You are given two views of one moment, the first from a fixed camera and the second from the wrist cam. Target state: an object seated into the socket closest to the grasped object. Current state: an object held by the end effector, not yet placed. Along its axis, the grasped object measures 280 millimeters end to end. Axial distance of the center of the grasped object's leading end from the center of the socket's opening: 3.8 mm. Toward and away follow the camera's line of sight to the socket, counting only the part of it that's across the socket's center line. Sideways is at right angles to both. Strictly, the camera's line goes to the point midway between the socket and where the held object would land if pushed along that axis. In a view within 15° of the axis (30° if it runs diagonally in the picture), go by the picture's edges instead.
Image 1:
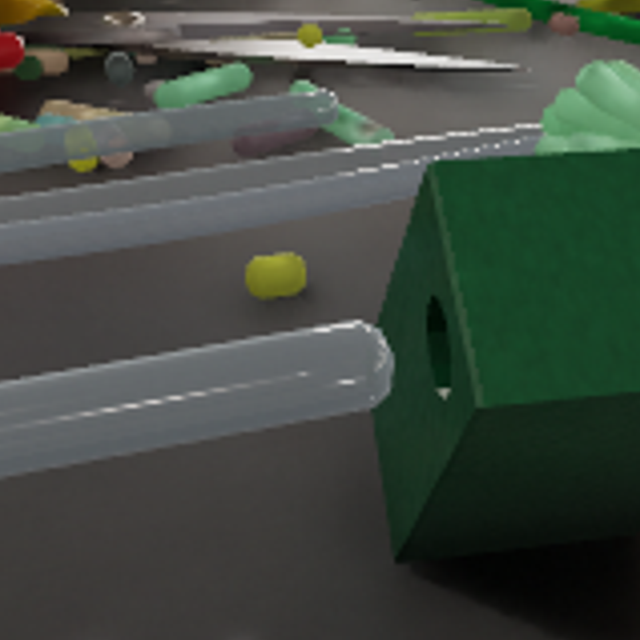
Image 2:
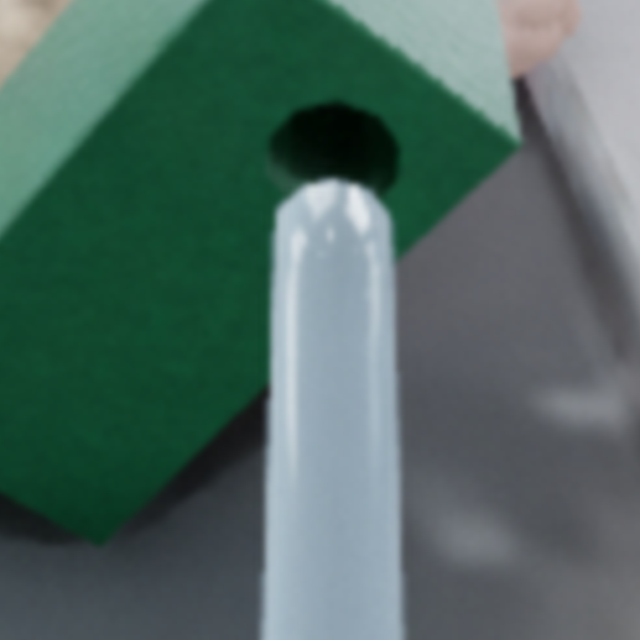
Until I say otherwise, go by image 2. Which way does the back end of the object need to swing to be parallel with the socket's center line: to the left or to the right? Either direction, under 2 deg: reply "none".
none
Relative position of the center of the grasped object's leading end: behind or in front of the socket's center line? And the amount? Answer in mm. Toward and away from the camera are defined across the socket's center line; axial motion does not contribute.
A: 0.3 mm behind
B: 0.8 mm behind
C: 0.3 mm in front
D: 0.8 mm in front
B
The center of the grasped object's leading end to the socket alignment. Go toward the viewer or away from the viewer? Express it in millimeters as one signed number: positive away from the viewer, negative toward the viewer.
-0.8
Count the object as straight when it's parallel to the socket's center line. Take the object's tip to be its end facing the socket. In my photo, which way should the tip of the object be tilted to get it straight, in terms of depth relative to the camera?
Away from the camera
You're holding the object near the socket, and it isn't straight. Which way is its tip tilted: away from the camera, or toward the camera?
toward
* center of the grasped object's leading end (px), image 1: (393, 358)
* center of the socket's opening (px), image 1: (438, 345)
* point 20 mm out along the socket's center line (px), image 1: (195, 367)
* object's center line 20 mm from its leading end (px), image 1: (149, 403)
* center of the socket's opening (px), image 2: (333, 159)
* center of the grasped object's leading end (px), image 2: (332, 204)
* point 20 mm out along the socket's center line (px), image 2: (340, 353)
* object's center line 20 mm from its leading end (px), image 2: (333, 439)
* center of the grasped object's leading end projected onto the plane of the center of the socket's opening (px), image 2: (331, 171)
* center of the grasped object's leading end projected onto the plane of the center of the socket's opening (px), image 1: (438, 354)
